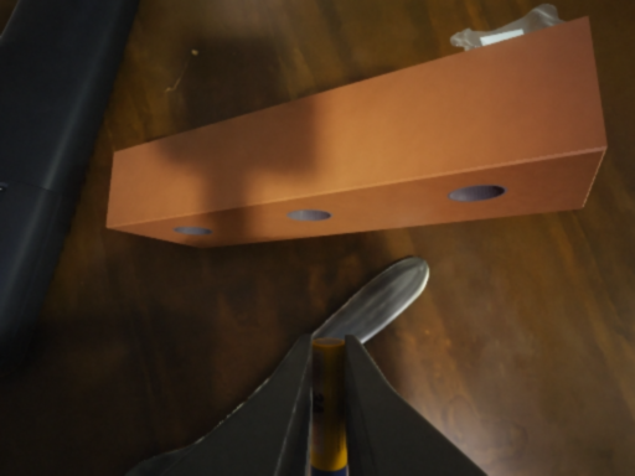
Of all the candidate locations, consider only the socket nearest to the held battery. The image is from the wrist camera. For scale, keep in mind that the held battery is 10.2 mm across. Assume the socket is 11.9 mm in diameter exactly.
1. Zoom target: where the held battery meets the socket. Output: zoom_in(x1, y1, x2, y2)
zoom_in(130, 100, 500, 470)
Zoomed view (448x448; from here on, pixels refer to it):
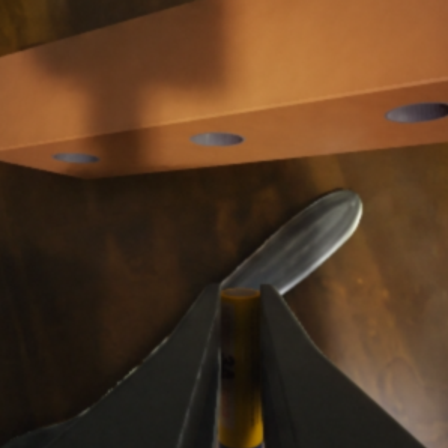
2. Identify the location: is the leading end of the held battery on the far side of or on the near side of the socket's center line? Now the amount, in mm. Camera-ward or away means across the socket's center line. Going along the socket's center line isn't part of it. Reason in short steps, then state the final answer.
Leading end at (240, 292), socket at (217, 139)
Gap along the axis ≈ 35.0 mm
Pushed straight in, it lands at (239, 145)
Its miss has a component of 5.4 px to the far side
Scale that way ≈ 1.02 px/mm
Offset = 5.4 / 1.02 = 5.3 mm
=> Far side, 5.3 mm
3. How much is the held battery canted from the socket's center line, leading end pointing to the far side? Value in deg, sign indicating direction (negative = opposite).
-10
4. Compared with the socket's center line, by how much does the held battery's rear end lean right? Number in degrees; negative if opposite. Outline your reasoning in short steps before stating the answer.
Leading end at (240, 292)
30 mm back along its center line: (240, 423)
If it were straight, that would be at (240, 432)
The difference has a component of 0.5 px right
At about 4.45 px/mm, that's 0.5 / 4.45 = 0.1 mm
Its rear end leans asin(0.1 / 30) = 0° that way
=> 0
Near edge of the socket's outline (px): (217, 133)
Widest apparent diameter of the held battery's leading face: 44 px
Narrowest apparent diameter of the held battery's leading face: 10 px
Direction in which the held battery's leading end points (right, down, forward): [0.00, -1.00, 0.02]
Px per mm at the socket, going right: 4.3
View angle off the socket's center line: 76°
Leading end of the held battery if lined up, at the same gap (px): (216, 293)
